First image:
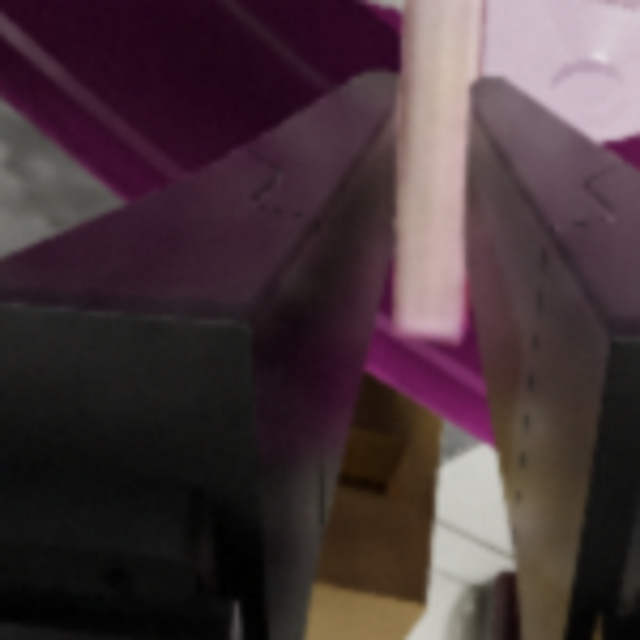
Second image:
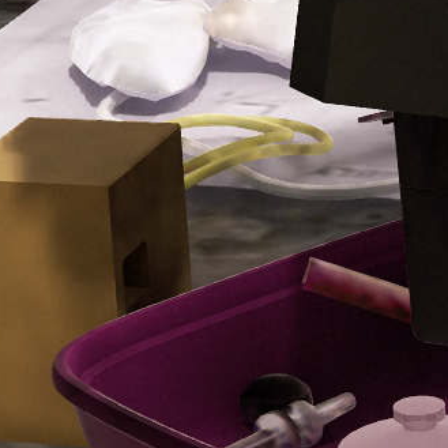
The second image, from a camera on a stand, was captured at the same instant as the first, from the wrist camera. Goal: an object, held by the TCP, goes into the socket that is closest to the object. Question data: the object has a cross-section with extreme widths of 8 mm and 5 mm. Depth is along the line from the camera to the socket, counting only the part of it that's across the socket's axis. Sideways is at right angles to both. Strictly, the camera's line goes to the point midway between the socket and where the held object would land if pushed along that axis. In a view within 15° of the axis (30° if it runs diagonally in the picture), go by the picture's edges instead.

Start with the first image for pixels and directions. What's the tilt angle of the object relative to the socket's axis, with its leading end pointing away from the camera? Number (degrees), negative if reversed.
-17
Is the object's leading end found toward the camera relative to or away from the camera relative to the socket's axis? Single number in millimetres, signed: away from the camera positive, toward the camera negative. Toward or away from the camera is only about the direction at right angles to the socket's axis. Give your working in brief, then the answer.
The first image: leading end at (430, 331), socket at (363, 459)
The second image: leading end at (306, 272), socket at (135, 274)
Let g be the gap along the axis, d the offset away from the first image's camera, and s the offset to the right in the first image
s ≈ 0.1 mm
In the first image it looks 16.9 mm out along the axis: 0.57 g + 0.82 d = 16.9
In the second image it looks 30.7 mm out along the axis: 0.93 g + 0.02 d - 0.36 s = 30.7
Solving: g = 33.1 mm, d = -2.4 mm
So: -2.4
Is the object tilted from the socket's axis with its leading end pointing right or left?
right
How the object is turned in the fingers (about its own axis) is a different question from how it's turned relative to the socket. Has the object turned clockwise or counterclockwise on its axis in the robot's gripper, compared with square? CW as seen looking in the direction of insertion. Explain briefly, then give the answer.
Across its leading end, its midline runs from (396, 325) to (463, 336)
Square in the fingers, that would run from (395, 329) to (464, 332)
So it's rolled about 14° clockwise
So: clockwise
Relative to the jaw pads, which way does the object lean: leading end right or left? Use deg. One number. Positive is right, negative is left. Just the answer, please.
0
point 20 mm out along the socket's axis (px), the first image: (405, 378)
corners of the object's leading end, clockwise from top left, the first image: (402, 315), (469, 326), (458, 347), (390, 335)
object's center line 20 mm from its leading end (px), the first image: (437, 176)
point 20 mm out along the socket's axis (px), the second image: (238, 280)
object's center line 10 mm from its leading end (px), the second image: (359, 289)
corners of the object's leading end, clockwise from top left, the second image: (310, 256), (311, 262), (302, 288), (301, 282)
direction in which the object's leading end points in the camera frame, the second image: [-0.95, -0.31, 0.00]
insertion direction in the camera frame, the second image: [-0.93, -0.05, 0.37]
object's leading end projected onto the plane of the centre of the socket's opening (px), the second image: (136, 263)
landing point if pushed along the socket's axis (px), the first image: (357, 471)
